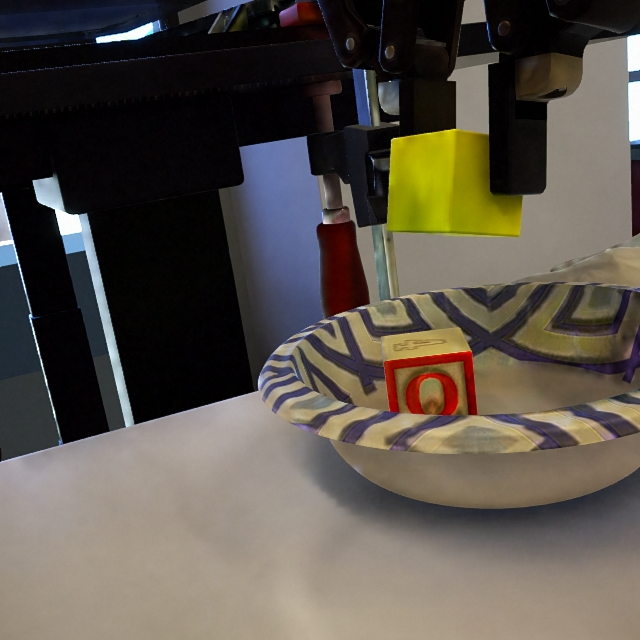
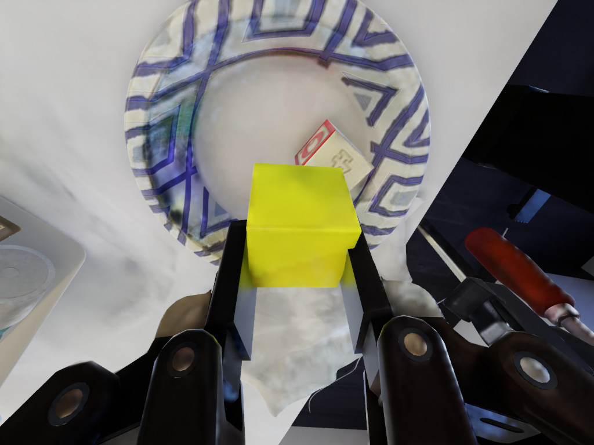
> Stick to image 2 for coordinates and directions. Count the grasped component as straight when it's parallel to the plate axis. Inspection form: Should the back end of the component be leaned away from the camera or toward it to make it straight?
The back end should be leaned 13.9° toward the camera.
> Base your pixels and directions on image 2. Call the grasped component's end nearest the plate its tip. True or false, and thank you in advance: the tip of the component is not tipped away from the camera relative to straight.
True
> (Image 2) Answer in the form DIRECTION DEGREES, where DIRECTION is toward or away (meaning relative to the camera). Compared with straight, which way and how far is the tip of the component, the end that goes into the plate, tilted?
toward 13.9
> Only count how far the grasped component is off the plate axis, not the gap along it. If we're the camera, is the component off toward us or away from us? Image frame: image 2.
toward us
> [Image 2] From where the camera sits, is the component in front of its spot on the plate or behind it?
in front
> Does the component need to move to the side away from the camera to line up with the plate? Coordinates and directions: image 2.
Yes
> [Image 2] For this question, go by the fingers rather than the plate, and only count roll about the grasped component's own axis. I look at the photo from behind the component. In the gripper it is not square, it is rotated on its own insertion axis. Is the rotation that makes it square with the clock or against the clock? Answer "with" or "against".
against
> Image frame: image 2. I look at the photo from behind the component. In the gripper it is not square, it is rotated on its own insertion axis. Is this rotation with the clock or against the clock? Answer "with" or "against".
with
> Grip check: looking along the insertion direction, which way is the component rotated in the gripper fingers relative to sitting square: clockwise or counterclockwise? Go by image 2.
Clockwise
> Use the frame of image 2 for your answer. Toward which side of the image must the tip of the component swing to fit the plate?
Right
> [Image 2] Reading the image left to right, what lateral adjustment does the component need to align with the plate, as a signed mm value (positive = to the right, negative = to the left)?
-5.3 mm
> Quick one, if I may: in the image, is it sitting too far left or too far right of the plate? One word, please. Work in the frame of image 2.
right
